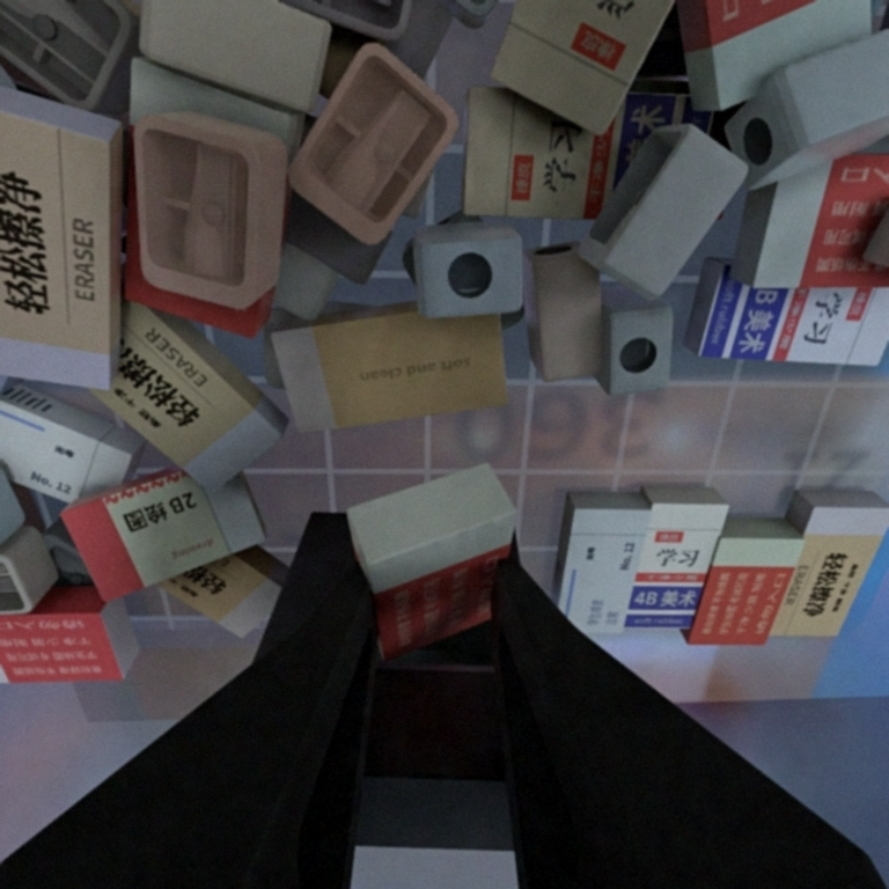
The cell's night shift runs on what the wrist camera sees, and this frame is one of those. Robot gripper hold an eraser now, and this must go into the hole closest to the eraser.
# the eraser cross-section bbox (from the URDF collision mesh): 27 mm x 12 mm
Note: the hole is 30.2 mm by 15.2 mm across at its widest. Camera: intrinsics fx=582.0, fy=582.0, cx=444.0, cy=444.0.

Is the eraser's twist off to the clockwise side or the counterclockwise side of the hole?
counterclockwise

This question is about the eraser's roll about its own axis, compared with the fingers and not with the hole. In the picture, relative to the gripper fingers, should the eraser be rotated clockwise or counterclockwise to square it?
It should be rotated clockwise.

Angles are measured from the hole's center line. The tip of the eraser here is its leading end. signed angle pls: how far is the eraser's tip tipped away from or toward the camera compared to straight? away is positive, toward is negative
+23°
